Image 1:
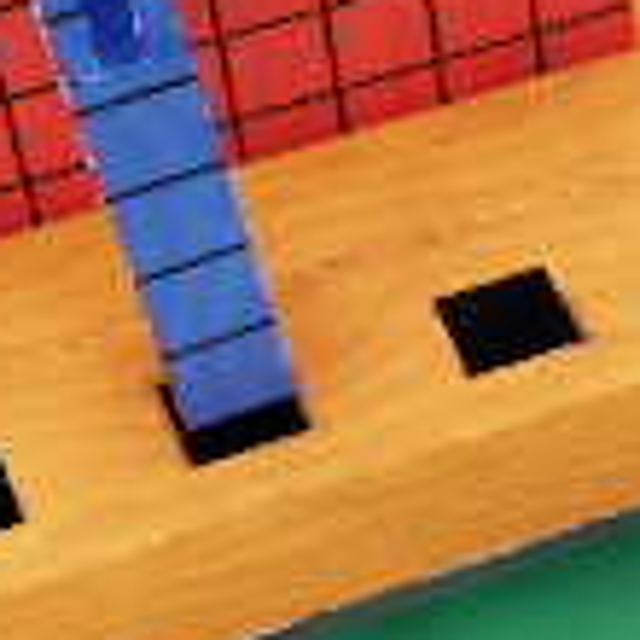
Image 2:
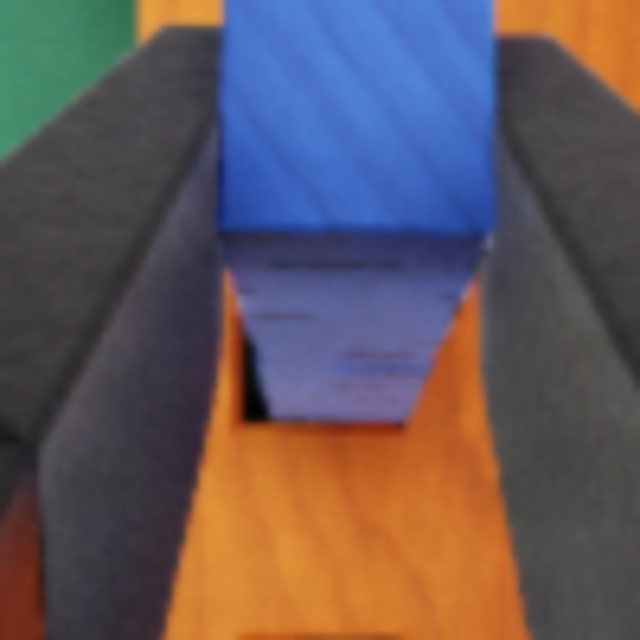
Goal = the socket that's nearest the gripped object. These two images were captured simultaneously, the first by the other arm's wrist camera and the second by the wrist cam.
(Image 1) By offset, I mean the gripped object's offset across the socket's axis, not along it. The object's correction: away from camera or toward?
Toward the camera.

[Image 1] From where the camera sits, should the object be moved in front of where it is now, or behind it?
in front

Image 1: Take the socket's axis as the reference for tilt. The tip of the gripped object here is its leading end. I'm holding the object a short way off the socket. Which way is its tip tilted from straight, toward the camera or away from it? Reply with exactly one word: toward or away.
away

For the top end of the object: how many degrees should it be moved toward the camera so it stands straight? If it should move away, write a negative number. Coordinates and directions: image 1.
-4.3°

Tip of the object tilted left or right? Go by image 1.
Right

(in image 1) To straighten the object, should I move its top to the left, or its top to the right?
Top to the right
